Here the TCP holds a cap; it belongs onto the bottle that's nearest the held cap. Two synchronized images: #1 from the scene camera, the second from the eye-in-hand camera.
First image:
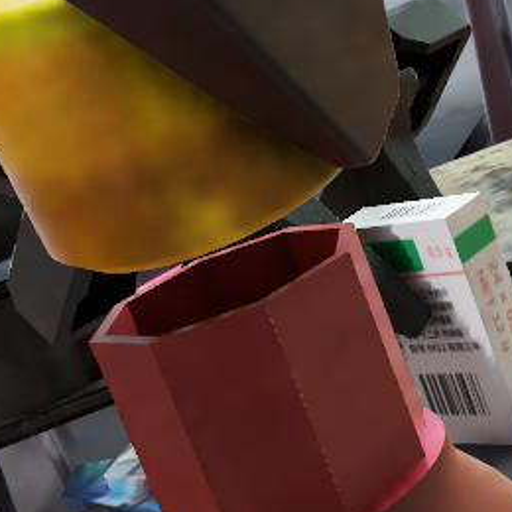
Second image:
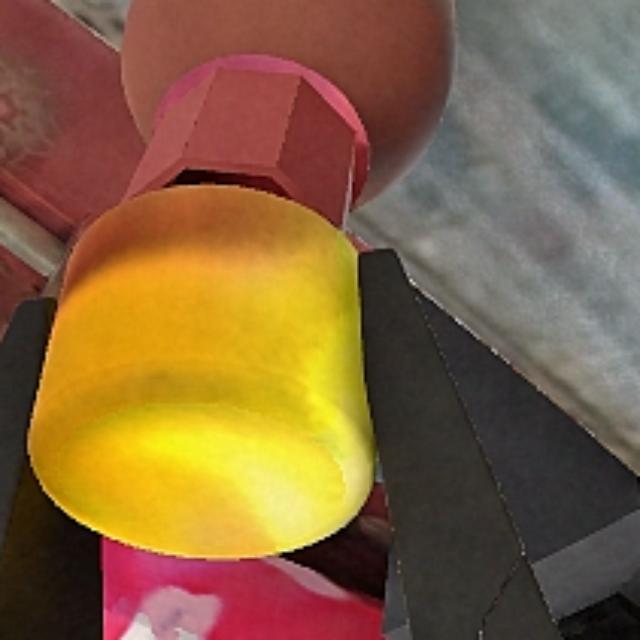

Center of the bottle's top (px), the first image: [227, 279]
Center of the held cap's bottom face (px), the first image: [217, 189]
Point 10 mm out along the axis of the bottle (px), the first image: [191, 190]
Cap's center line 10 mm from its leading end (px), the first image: [178, 103]
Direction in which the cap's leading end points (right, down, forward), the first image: [0.30, 0.88, 0.36]
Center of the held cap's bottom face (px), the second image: [218, 286]
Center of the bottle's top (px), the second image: [228, 255]
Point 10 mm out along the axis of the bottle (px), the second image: [212, 307]
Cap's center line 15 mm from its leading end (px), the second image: [208, 392]
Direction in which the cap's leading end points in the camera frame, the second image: [0.10, -0.73, 0.68]
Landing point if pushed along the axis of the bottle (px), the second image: [233, 239]
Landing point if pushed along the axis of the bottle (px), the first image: [249, 268]
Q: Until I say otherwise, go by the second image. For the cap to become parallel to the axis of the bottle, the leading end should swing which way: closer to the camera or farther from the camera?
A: Farther
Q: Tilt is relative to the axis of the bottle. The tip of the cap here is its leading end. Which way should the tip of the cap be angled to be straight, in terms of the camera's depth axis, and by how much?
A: Away from the camera, 6°
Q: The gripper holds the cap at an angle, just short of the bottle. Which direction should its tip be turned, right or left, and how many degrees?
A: Right, 9 degrees
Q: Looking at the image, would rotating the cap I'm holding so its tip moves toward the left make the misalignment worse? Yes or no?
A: Yes
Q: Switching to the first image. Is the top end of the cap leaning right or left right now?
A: Left
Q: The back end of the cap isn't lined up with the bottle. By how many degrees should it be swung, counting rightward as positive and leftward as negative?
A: +3°
